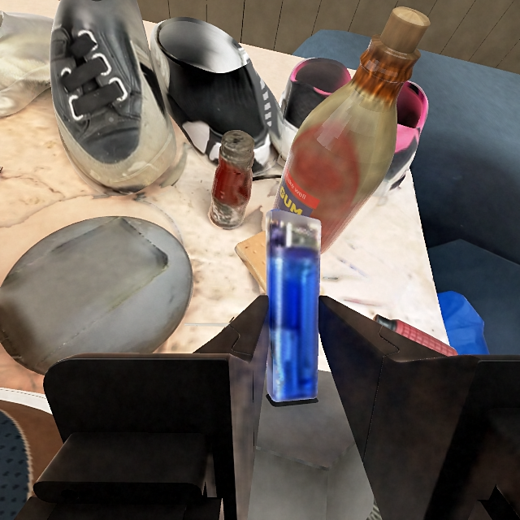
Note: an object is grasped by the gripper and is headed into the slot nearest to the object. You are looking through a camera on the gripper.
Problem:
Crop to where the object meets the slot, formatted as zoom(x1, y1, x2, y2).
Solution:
zoom(150, 180, 420, 450)
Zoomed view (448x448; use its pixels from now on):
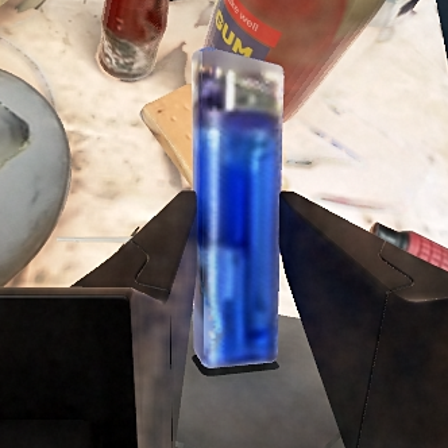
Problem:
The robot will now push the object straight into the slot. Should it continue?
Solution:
Not yet. Turn the object 2° counterclockwise, as seen from its back end. Then guide it straight in.
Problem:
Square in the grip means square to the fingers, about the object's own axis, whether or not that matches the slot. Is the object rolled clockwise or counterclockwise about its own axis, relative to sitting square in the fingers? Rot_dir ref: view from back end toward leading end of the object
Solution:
Counterclockwise
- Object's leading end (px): (235, 358)
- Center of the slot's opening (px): (235, 361)
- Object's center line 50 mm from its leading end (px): (236, 174)
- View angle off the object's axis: 58°
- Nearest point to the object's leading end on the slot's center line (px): (235, 357)
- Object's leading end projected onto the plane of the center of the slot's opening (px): (234, 362)
